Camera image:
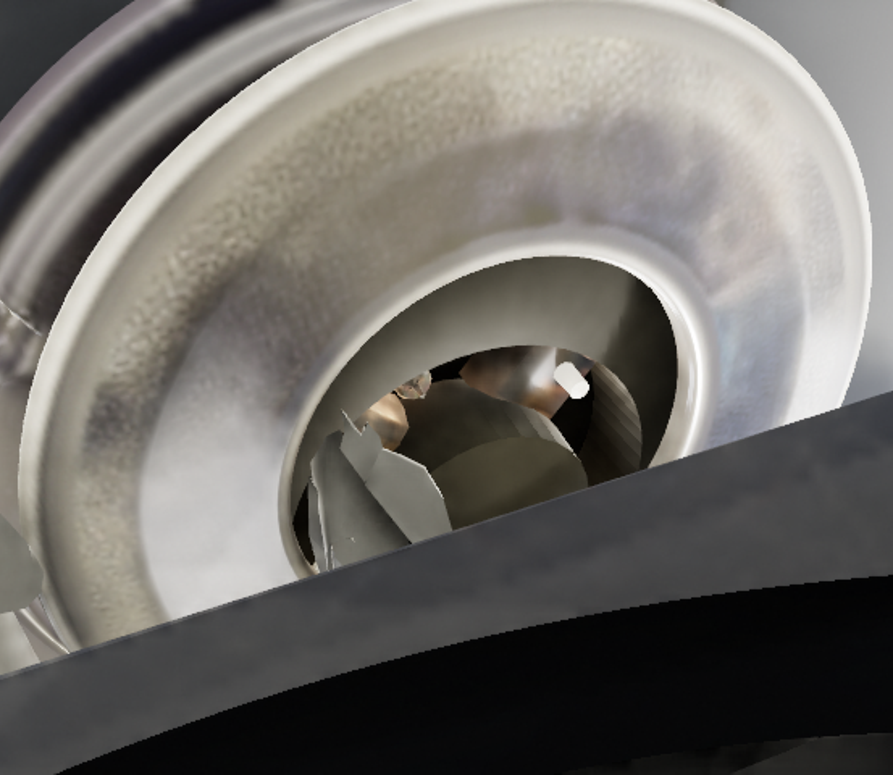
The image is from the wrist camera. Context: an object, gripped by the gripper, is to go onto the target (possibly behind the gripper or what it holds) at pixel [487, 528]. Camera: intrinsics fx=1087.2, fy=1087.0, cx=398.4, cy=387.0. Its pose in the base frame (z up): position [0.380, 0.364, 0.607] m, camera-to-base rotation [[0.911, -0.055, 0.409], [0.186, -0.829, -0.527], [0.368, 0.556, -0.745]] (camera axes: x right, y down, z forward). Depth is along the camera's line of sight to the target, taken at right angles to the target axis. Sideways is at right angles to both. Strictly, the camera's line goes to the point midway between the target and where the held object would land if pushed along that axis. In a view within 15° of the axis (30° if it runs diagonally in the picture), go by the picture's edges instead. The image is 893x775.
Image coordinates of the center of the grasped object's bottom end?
(490, 441)
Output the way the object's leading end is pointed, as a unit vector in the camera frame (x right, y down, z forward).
[-0.38, -0.52, 0.76]
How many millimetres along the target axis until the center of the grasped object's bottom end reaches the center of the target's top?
8.7 mm
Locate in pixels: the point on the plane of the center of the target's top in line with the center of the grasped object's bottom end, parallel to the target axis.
(467, 409)
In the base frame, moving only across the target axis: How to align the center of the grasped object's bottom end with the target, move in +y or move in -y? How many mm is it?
-y, 26.3 mm
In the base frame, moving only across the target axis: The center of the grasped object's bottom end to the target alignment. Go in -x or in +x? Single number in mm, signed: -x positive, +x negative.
-10.5
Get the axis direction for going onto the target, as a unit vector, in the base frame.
[0.00, 0.00, -1.00]
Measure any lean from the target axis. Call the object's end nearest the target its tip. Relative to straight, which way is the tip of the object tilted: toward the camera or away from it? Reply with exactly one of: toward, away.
away
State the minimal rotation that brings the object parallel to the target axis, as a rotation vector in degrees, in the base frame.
[2, 0, 0]
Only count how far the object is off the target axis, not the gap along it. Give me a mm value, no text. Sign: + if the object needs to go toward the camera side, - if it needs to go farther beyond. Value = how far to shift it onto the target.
-27.1
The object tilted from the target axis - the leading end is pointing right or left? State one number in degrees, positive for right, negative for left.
-1
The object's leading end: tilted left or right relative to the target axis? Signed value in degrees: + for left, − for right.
1
